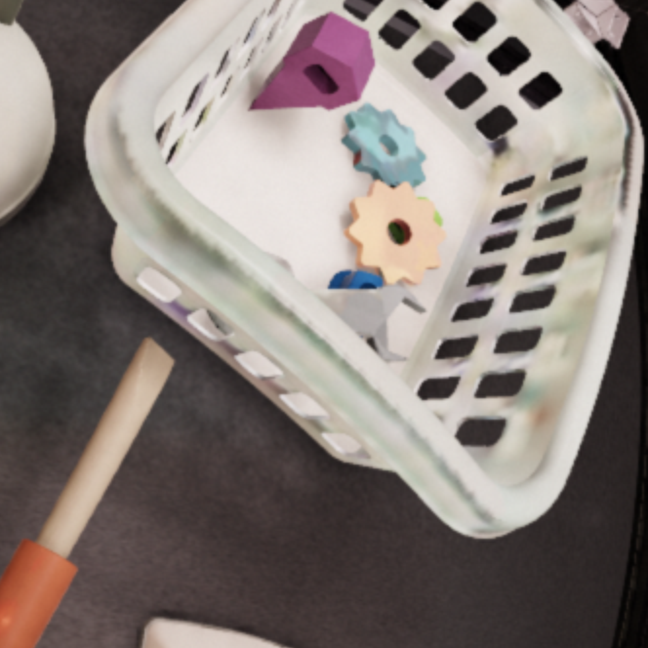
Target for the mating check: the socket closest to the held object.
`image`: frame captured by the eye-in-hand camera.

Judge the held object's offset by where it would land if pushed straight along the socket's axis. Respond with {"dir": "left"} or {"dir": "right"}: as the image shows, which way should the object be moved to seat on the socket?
{"dir": "right"}
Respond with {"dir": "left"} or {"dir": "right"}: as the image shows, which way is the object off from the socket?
{"dir": "left"}
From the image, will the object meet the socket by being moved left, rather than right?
No
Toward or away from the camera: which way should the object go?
Away from the camera
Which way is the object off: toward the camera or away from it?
Toward the camera, 4 mm.
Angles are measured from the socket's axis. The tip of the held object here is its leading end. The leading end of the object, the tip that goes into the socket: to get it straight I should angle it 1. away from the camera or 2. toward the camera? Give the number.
2
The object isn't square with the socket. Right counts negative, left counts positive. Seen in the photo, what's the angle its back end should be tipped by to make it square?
2°
